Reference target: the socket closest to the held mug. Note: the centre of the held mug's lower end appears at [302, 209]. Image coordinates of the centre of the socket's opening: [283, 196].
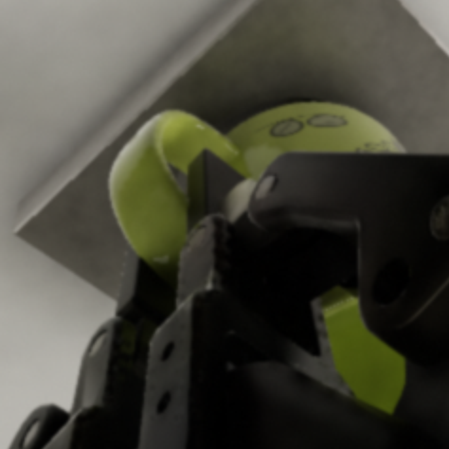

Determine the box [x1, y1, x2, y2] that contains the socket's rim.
[172, 97, 386, 286]
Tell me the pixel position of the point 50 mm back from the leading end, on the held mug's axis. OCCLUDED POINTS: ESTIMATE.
[340, 305]
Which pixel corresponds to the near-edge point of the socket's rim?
[247, 106]
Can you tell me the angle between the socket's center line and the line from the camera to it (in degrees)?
37°
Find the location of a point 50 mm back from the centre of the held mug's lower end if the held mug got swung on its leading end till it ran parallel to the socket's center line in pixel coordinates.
[343, 313]
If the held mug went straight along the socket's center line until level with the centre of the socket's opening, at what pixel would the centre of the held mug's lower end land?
[288, 174]
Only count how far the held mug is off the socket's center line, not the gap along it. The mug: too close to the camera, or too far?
Too close
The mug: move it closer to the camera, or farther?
Farther
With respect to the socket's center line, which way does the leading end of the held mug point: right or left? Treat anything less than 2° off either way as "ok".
ok
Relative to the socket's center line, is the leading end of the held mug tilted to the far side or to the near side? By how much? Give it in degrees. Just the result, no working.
far side, 3°
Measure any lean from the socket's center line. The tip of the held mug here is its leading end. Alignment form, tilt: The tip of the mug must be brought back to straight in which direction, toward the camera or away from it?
The tip must be brought back 3° toward the camera.
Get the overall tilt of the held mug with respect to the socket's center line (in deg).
3°
